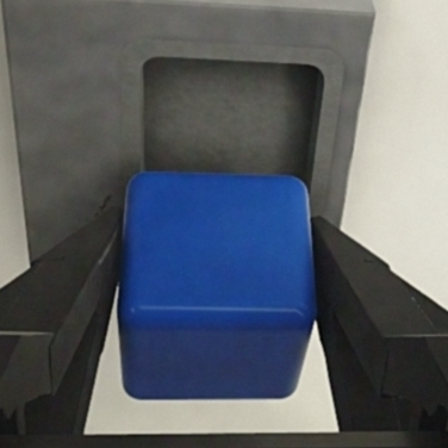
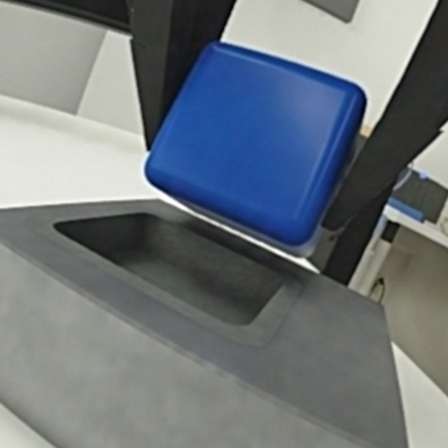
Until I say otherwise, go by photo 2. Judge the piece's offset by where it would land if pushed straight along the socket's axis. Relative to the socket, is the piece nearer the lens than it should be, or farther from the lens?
Farther
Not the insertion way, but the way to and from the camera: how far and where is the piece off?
18.5 mm too far from the camera
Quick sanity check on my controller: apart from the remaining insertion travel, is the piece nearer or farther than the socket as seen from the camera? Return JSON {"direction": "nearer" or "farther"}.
{"direction": "farther"}
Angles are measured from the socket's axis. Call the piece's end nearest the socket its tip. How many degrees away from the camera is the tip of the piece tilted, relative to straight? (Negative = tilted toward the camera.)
-14°
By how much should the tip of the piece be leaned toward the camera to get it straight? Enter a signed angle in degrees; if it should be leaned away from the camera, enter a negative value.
-14°
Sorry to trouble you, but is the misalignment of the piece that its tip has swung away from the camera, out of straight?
No
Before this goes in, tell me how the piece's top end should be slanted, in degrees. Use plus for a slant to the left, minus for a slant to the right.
+3°
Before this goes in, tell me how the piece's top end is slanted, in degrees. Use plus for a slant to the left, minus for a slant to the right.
-3°
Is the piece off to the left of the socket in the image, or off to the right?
It's off to the right.
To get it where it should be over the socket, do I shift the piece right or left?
left
